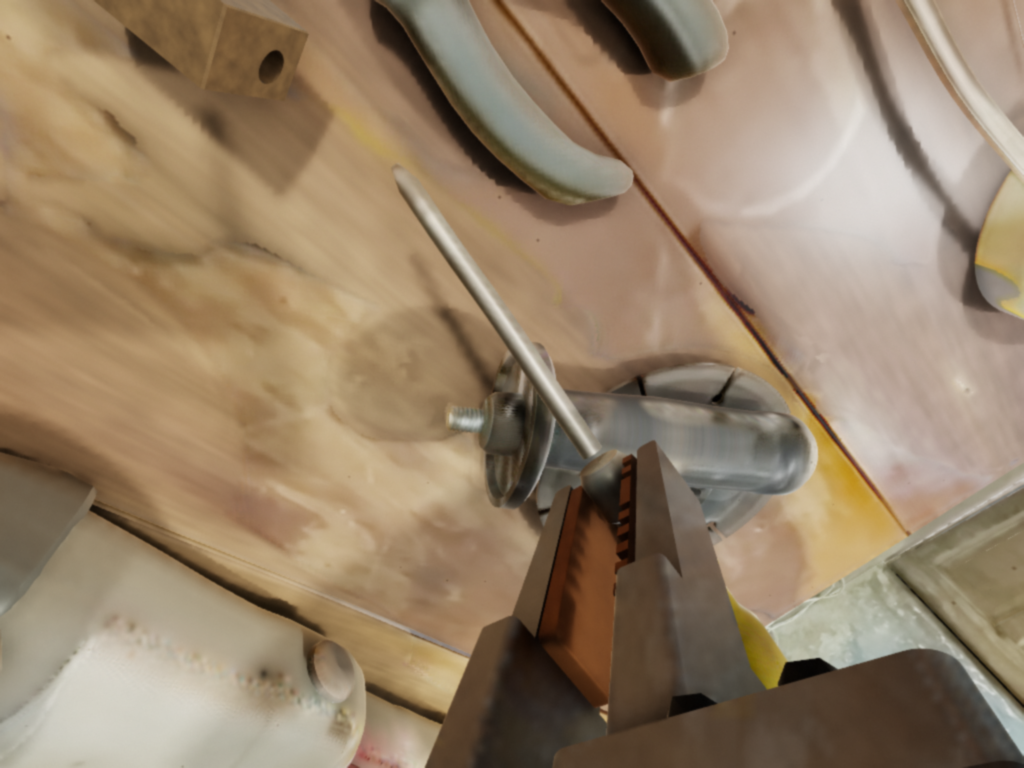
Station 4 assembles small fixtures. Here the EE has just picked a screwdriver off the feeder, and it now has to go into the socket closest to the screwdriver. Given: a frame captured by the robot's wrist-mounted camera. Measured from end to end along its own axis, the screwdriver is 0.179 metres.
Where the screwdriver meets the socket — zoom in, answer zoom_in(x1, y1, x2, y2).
zoom_in(200, 0, 620, 420)
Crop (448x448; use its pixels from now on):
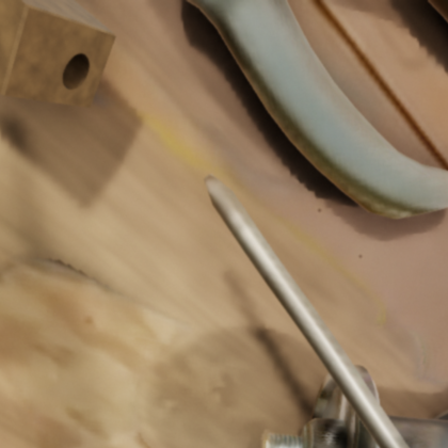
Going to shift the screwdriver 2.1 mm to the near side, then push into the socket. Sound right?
No. That move goes the wrong way. Swing the screwdriver's tail end 16° toward the top of the picture and 4° to the far side, pivoting on its leading end. Move the screwdriver 2.1 mm to the far side. Then guide it straight in.
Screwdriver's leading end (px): [207, 176]
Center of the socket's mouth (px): [76, 71]
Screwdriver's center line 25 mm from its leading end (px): [281, 286]
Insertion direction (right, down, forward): [-0.77, -0.63, -0.02]
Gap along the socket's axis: 32.9 mm
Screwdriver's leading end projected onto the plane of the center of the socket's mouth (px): [71, 64]
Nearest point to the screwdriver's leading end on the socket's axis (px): [209, 181]
